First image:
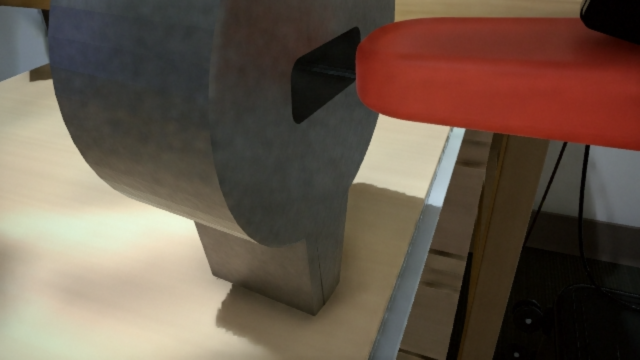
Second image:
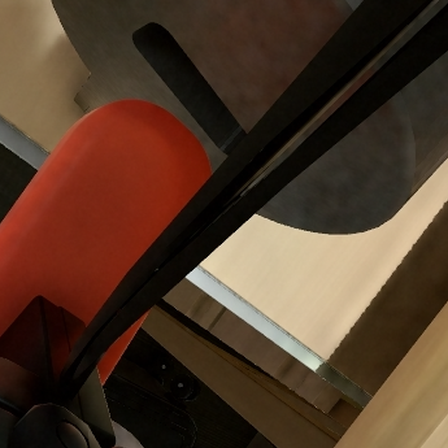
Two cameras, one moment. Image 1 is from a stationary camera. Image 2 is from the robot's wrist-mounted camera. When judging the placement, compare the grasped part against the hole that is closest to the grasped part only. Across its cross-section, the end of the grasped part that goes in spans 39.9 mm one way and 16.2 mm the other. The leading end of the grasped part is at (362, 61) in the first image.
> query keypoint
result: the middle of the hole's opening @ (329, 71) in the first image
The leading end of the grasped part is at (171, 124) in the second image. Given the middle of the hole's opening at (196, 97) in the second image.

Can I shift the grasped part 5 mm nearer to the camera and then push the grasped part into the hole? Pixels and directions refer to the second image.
No. That move goes the wrong way. Swing the grasped part's back end 7° to the left, pivoting on its leading end. Turn it 2° clockwise, as seen from its back end. Move the grasped part 5 mm further from the camera. Then slide it straight in.

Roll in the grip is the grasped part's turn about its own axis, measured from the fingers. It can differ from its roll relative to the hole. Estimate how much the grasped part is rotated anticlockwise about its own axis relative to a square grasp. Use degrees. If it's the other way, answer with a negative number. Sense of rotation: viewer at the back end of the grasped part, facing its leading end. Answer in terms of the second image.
1

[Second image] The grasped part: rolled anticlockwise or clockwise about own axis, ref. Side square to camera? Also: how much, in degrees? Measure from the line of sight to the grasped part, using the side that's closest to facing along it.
Clockwise, 19°
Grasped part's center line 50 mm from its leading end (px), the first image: (577, 74)
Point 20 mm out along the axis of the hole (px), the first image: (398, 83)
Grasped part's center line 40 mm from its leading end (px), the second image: (75, 270)
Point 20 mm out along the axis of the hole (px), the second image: (141, 163)
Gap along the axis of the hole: 10 mm
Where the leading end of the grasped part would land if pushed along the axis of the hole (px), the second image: (202, 88)
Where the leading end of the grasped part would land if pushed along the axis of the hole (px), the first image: (326, 56)

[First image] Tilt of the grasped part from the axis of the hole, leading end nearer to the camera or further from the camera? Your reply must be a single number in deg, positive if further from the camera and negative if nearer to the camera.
-5

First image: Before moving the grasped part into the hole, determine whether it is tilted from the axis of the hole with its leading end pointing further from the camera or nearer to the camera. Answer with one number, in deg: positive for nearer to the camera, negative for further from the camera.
5

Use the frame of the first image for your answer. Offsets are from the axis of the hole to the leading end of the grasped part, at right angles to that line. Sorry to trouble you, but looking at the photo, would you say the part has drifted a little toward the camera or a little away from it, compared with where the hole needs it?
toward

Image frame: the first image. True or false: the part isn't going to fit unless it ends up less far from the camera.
False
